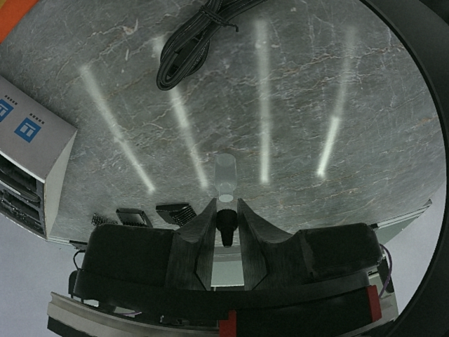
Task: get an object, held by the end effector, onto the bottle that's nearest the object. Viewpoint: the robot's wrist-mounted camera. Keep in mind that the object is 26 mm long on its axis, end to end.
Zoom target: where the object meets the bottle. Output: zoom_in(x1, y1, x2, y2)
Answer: zoom_in(170, 170, 270, 270)
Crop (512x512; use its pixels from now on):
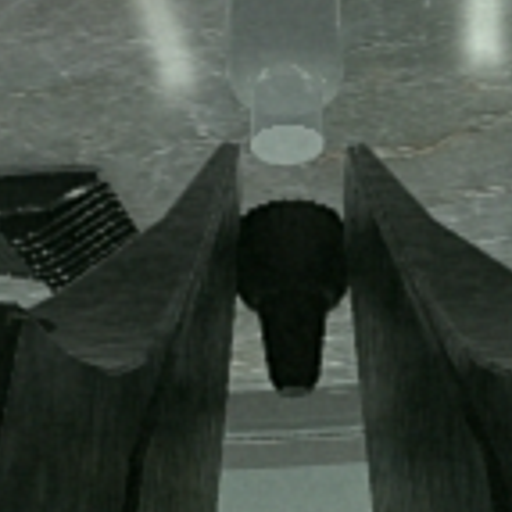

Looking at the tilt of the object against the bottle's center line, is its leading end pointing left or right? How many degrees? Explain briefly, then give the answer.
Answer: Leading end at [290, 224]
20 mm back along its center line: [293, 354]
If it were straight, that would be at [293, 354]
The difference has a component of 0.4 px right
At about 7.52 px/mm, that's 0.4 / 7.52 = 0.1 mm
Its rear end leans asin(0.1 / 20) = 0° that way
Answer: 0°

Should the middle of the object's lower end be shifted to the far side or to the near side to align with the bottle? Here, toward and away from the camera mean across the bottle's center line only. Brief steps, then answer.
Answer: Leading end at [290, 224], bottle at [287, 145]
Gap along the axis ≈ 18.3 mm
Pushed straight on, it lands at [288, 119]
Its miss has a component of 26.2 px to the near side
Scale that way ≈ 3.54 px/mm
Offset = 26.2 / 3.54 = 7.4 mm
Answer: Far side
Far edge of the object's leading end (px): [291, 248]
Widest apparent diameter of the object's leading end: 107 px
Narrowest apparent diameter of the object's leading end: 50 px
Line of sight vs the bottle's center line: 57°
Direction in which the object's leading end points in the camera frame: [-0.02, -0.75, 0.66]
